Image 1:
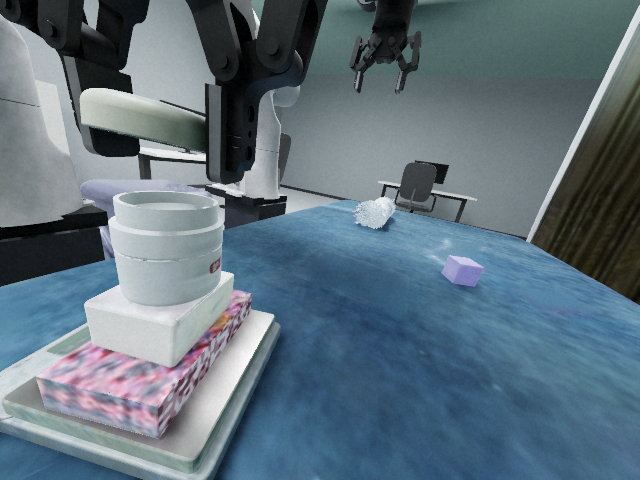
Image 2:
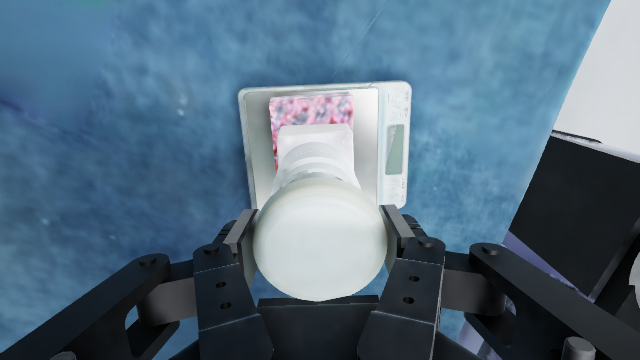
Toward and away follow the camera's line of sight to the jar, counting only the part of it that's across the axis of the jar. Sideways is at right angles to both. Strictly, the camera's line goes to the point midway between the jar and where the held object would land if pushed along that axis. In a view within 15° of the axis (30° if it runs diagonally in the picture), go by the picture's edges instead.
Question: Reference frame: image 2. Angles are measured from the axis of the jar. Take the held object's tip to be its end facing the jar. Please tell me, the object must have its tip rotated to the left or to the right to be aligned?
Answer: To the left.
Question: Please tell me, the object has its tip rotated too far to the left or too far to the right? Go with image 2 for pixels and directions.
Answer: Too far to the right.
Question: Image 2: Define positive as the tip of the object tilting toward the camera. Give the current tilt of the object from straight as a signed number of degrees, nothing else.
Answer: 4.6
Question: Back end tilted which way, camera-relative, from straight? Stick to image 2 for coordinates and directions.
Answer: Away from the camera.
